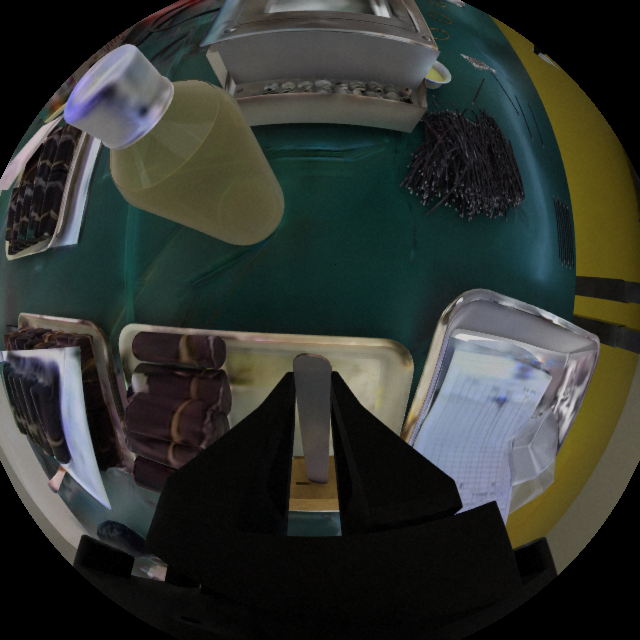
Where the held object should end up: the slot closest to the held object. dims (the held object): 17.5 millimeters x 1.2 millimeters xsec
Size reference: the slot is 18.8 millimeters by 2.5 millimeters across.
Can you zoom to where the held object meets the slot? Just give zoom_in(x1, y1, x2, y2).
zoom_in(250, 410, 350, 510)
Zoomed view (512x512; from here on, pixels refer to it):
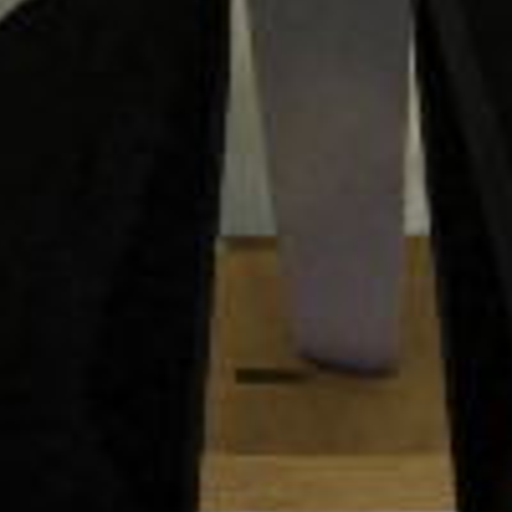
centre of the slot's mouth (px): (289, 376)
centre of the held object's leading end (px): (346, 373)
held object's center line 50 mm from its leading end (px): (340, 254)
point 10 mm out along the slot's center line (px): (286, 352)
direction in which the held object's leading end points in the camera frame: [0.01, 0.86, 0.52]
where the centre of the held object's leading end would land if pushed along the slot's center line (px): (347, 376)
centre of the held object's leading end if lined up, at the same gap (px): (289, 373)
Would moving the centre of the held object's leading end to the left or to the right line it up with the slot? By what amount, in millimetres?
left, 9.8 mm
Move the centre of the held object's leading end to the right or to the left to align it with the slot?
left
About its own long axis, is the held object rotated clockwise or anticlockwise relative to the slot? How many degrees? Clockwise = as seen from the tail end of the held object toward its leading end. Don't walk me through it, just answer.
clockwise, 12°
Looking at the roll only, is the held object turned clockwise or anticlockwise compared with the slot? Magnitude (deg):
clockwise, 12°
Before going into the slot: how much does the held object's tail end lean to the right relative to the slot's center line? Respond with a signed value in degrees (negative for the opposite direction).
0
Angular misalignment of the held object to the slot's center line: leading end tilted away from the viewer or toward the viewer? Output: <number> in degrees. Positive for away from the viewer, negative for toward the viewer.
6
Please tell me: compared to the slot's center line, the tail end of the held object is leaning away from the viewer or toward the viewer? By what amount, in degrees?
toward, 6°
